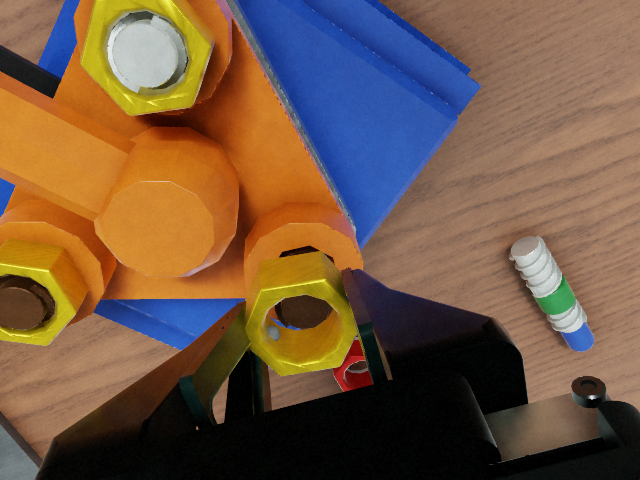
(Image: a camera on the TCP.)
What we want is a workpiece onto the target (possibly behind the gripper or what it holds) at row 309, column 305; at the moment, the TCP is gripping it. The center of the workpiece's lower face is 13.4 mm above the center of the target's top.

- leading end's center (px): (299, 298)
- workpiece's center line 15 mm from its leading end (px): (301, 328)
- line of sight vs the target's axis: 35 deg
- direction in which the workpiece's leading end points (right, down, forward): [-0.07, -0.45, 0.89]
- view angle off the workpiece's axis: 33 deg
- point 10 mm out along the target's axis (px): (307, 327)
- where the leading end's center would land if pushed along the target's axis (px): (297, 274)
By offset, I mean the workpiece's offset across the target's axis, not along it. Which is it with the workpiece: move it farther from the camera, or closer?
Move it farther from the camera, 13.5 mm.
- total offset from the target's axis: 13.6 mm
